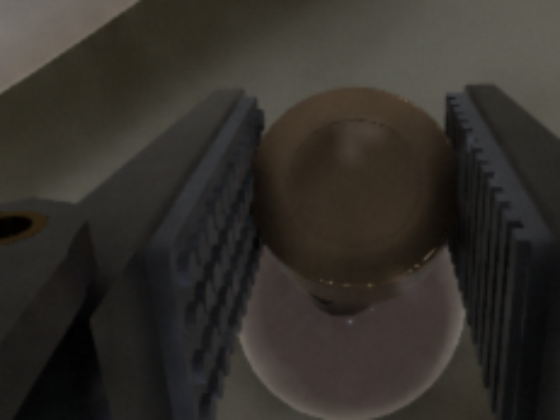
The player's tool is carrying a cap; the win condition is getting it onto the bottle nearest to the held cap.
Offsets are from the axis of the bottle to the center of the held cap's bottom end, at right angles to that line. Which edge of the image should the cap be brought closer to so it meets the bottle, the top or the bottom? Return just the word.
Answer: top

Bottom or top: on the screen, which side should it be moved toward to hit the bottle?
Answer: top
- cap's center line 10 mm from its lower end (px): (355, 193)

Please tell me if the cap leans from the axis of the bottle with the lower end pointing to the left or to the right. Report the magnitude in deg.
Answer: 1.2 deg left

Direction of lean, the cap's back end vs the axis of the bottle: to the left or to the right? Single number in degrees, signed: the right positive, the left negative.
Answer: +1.2

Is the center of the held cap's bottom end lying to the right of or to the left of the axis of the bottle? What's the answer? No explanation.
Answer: right

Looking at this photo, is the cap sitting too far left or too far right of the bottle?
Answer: It's sitting too far right.
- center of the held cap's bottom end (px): (357, 213)
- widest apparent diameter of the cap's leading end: 187 px
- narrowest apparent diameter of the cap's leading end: 179 px
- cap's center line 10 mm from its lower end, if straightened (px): (354, 194)
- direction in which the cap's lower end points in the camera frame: [0.00, 0.24, 0.97]
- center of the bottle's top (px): (336, 257)
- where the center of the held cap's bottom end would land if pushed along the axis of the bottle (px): (366, 280)
